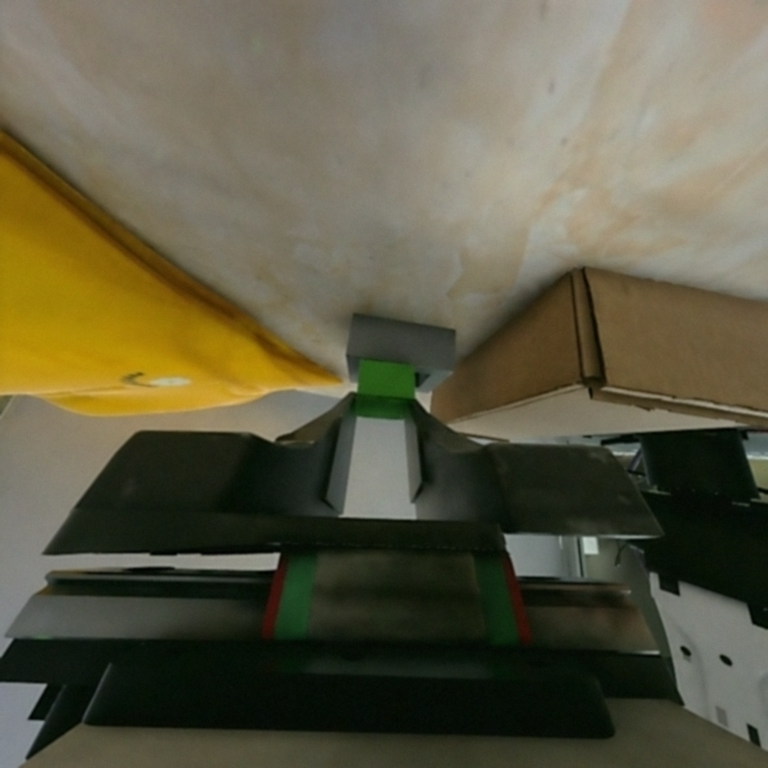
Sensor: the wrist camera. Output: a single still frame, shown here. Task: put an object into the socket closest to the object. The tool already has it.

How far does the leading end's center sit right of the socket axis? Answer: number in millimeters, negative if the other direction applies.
-12.2
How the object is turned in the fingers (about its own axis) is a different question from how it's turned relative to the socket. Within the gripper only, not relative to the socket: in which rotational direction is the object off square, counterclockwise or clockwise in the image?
Clockwise
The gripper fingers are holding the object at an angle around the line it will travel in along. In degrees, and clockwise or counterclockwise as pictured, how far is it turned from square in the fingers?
9 degrees, clockwise
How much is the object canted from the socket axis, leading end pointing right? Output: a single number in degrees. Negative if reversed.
-5
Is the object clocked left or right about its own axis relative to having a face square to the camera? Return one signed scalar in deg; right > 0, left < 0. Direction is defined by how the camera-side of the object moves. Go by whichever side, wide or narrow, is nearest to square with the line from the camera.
+8
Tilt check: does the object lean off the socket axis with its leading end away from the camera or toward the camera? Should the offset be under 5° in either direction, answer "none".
Away
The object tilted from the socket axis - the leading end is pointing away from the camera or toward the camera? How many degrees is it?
Away, 14°
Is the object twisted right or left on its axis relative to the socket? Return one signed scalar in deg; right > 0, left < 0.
+2
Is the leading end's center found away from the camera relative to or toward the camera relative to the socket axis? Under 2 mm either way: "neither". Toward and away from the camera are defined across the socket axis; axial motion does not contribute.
Toward
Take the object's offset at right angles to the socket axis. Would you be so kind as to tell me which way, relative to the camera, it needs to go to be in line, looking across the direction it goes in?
Away from the camera
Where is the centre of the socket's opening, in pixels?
[401, 378]
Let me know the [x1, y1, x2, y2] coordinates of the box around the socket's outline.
[376, 366, 431, 388]
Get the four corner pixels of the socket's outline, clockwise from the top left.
[379, 366], [431, 374], [418, 388], [376, 382]
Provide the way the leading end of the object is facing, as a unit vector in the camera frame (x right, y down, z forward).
[0.02, -0.86, 0.52]
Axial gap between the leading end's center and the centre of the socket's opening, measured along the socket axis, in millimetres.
5.9 mm
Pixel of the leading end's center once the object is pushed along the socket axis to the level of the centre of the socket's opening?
[384, 368]
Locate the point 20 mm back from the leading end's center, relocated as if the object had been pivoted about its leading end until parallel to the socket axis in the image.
[379, 407]
